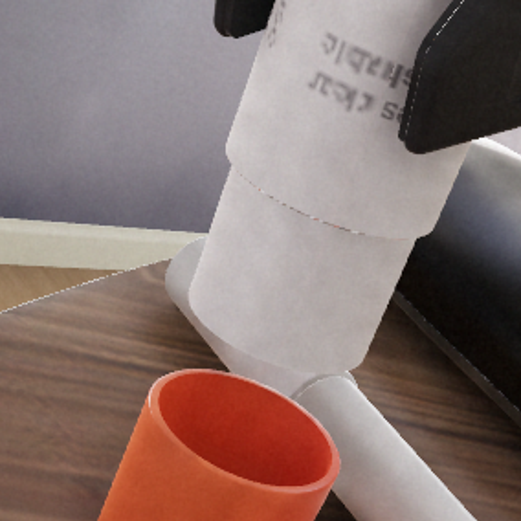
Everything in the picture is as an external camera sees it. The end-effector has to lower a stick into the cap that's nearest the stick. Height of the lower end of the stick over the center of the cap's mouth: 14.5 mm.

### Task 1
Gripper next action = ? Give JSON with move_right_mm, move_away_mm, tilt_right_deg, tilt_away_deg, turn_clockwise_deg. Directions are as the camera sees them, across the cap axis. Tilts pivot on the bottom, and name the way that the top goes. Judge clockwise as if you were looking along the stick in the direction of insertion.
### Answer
{"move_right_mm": 2.0, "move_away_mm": -2.1, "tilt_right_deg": 3, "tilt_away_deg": 1, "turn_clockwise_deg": 0}

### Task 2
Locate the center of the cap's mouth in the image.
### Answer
(246, 427)

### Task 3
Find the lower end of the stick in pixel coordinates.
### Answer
(278, 321)

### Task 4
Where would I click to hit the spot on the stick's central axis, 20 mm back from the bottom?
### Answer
(333, 178)

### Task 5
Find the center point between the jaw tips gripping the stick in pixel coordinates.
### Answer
(324, 42)

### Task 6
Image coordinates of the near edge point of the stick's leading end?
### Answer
(260, 359)

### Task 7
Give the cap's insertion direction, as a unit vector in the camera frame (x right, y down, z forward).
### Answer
[-0.39, 0.80, 0.45]

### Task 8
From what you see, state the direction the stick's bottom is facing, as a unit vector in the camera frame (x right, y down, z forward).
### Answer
[-0.34, 0.82, 0.46]

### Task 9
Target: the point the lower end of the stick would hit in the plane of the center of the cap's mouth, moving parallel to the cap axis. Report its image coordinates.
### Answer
(236, 413)
